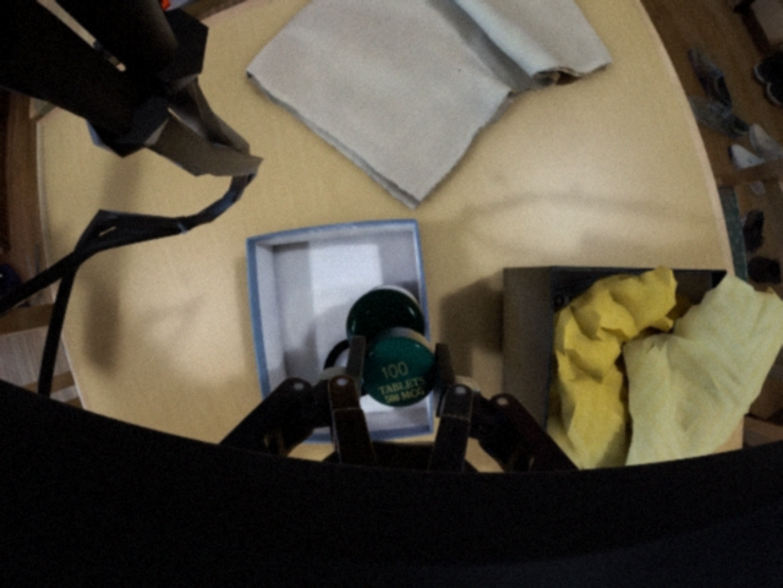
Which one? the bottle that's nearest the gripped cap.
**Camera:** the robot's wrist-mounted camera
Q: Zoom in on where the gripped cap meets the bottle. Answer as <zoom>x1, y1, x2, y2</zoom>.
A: <zoom>310, 280, 470, 440</zoom>
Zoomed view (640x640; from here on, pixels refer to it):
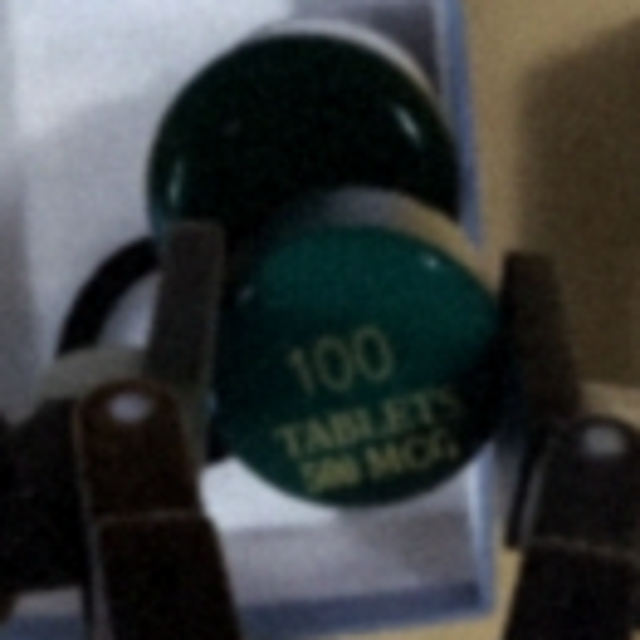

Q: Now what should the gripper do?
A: Tilt the gripped cap's rear end 10° toward the top of the picture, pivoting on its leading end. Move the gripped cap 8.7 mm left and 13.1 mm toward the top of the picture. Then guide it straight on.
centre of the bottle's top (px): (295, 219)
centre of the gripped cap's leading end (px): (355, 324)
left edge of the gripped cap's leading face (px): (212, 324)
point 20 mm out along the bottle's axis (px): (288, 244)
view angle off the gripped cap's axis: 23°

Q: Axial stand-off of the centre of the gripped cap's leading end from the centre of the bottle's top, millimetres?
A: Unclear when looking along the axis: about 0 to 17 mm. A look from the side would settle it.
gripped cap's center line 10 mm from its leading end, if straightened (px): (355, 342)
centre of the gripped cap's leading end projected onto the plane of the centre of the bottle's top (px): (356, 310)
